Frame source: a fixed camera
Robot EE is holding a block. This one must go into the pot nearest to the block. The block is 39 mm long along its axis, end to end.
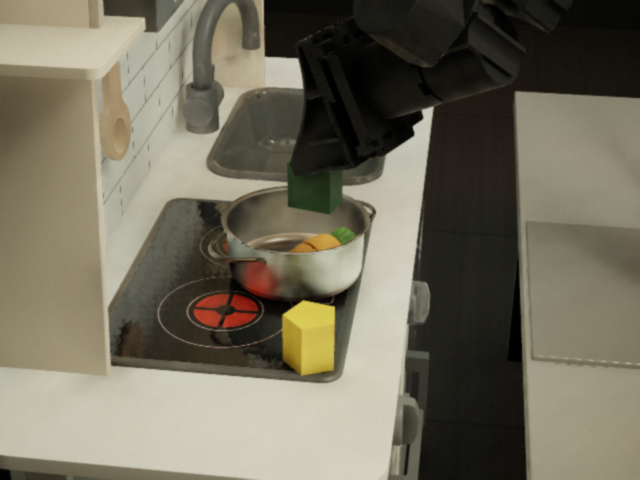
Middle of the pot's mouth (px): [295, 217]
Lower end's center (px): [315, 203]
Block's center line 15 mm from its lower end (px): [315, 187]
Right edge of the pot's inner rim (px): [366, 217]
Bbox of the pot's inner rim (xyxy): [225, 187, 366, 251]
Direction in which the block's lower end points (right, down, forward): [0.01, 0.88, 0.47]
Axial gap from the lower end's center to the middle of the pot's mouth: 16.5 mm
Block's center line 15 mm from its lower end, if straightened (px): [315, 187]
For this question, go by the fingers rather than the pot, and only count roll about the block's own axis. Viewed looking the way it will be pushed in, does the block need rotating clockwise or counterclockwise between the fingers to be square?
clockwise
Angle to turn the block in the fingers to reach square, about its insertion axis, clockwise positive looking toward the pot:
+11°
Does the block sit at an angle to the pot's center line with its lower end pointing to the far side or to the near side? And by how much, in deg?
0 degrees
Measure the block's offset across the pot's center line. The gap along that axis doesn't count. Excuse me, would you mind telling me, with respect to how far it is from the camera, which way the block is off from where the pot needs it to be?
Too near the camera
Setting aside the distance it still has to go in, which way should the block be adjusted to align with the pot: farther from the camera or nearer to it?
Farther
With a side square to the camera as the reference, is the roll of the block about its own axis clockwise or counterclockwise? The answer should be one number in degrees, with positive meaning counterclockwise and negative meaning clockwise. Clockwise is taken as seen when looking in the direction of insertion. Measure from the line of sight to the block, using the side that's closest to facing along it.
-23
